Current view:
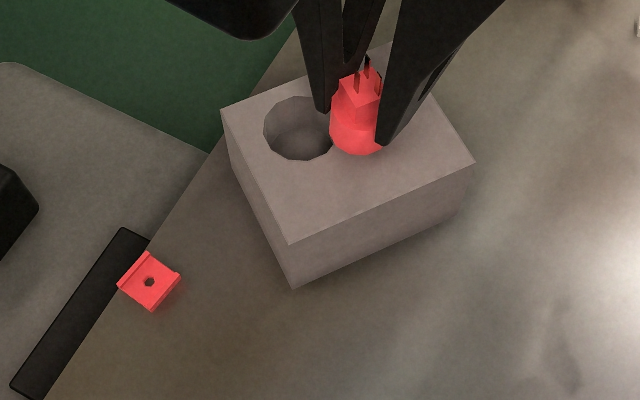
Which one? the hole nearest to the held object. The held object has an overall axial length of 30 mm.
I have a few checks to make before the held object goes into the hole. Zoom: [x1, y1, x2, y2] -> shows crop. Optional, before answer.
[250, 0, 530, 280]
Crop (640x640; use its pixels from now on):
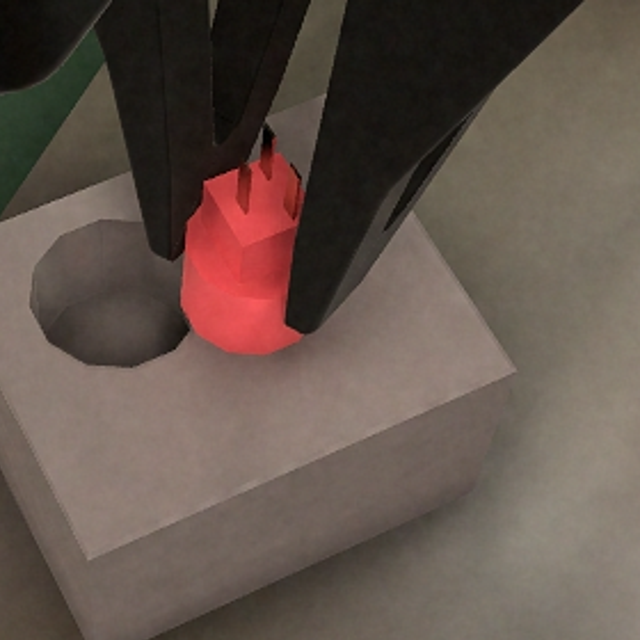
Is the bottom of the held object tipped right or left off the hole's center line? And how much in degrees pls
Left, 0.8°
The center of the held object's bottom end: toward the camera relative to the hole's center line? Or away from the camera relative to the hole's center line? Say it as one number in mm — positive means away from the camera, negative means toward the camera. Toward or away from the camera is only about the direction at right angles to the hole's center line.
-0.7
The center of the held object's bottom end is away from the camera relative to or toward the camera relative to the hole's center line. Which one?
Toward
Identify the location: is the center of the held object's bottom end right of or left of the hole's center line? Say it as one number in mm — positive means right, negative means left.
16.6
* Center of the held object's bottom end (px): (249, 298)
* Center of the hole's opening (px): (116, 291)
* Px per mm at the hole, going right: 8.0
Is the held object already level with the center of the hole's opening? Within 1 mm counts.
Yes
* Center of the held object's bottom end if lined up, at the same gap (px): (116, 290)
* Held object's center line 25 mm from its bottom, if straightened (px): (260, 181)
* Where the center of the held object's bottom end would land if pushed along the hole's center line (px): (249, 300)
